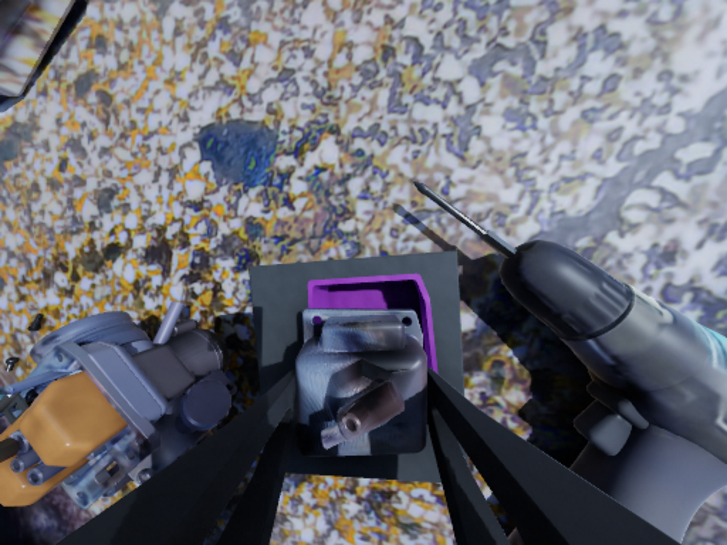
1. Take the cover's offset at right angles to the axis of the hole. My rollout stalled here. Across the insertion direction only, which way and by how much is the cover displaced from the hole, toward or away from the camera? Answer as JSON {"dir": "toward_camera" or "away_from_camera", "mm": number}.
{"dir": "away_from_camera", "mm": 12.1}
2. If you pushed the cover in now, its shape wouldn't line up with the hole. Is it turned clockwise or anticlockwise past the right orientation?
It's turned clockwise past it.
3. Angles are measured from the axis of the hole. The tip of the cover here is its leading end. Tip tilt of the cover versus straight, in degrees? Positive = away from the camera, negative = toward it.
+2.4°
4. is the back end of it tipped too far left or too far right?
right
